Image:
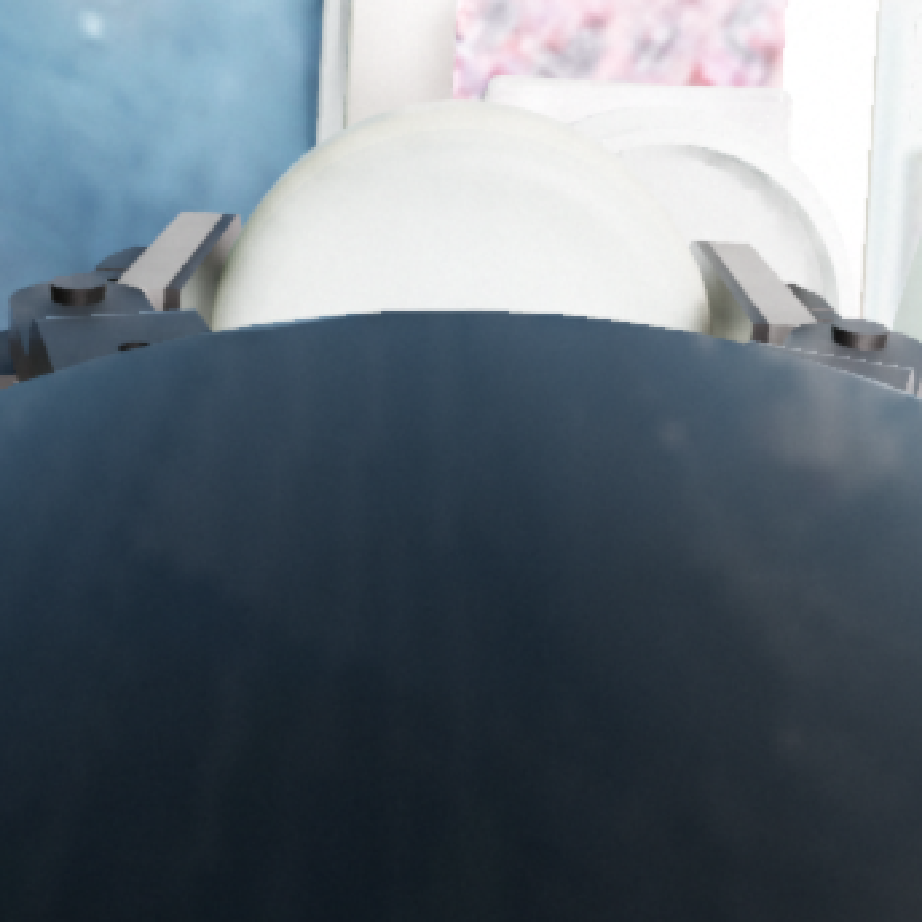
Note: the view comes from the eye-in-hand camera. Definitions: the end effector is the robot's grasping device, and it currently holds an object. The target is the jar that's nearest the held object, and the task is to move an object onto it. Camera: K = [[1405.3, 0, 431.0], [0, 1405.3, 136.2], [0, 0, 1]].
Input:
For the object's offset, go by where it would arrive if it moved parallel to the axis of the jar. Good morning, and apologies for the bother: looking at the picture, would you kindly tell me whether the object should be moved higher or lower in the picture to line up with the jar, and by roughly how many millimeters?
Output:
Higher, by 2 mm
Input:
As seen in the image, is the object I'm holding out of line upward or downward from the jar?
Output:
downward
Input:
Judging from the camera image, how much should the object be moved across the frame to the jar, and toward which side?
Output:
25 mm toward the right
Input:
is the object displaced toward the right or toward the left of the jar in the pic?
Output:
toward the left
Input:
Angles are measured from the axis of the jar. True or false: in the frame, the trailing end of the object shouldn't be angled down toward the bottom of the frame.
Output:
True
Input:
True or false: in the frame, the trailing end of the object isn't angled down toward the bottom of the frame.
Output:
False
